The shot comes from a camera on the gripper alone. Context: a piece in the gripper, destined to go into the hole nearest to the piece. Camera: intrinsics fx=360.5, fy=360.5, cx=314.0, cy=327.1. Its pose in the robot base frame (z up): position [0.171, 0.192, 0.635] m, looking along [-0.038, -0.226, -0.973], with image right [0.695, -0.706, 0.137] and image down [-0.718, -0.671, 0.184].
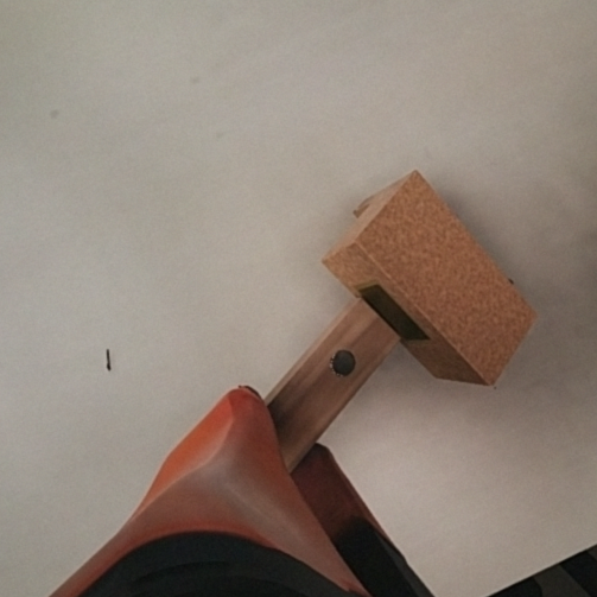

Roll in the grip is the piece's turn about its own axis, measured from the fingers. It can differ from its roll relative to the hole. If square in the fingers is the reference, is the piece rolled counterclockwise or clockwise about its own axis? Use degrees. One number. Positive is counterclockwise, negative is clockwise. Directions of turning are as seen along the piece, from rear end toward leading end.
+6
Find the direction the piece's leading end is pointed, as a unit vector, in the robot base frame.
[0.98, 0.00, -0.21]
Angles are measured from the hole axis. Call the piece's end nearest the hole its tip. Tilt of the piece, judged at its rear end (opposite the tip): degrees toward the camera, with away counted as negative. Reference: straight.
-5°
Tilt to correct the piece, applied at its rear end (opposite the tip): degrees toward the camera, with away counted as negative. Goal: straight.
5°
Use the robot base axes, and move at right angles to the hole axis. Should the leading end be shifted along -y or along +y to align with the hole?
-y
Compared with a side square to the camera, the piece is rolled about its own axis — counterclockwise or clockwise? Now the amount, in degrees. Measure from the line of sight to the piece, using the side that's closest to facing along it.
20° clockwise
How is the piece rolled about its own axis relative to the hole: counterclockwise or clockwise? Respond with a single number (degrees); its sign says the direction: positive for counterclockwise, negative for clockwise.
0
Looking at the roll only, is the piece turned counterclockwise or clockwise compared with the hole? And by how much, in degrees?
0°
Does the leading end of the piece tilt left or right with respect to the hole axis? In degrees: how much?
2° right
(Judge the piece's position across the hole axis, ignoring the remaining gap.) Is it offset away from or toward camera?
Away
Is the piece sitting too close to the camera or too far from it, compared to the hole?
Too far
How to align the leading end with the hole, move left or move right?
right
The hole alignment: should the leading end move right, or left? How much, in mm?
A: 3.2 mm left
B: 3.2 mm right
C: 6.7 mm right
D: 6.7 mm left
B
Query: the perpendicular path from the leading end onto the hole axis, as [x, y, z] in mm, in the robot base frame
[1.8, -1.1, 5.7]
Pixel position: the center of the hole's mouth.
(393, 314)
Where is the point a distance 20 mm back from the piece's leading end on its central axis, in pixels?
(333, 368)
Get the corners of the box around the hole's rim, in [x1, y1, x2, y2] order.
[357, 283, 431, 340]
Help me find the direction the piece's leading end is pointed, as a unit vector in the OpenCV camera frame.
[0.65, -0.74, 0.17]
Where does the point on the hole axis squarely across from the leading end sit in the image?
(389, 318)
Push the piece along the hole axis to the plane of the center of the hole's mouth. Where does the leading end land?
(380, 313)
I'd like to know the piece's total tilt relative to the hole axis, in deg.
5
